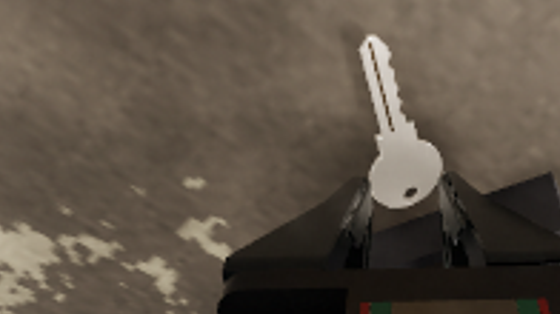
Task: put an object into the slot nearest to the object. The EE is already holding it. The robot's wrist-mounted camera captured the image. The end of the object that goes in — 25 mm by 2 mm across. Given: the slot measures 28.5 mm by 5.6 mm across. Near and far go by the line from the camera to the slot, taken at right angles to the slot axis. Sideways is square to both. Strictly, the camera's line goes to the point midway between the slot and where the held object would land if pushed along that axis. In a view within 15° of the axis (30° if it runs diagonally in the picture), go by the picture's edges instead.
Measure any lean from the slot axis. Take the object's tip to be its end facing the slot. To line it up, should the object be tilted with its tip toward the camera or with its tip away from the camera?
Tilt it 8° with its tip toward the camera.
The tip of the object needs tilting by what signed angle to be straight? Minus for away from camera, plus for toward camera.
+8°
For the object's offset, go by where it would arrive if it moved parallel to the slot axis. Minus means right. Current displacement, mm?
-6.1 mm
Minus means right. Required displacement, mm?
6.1 mm
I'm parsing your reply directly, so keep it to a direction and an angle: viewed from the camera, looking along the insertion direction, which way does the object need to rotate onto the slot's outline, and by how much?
clockwise 24°
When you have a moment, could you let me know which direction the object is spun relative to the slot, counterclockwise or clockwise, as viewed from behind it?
Counterclockwise
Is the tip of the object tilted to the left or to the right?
The tip is tilted to the left.
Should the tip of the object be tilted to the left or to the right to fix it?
The tip should be tilted to the right.
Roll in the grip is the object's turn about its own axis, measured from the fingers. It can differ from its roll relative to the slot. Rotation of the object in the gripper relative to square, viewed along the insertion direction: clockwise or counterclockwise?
Counterclockwise
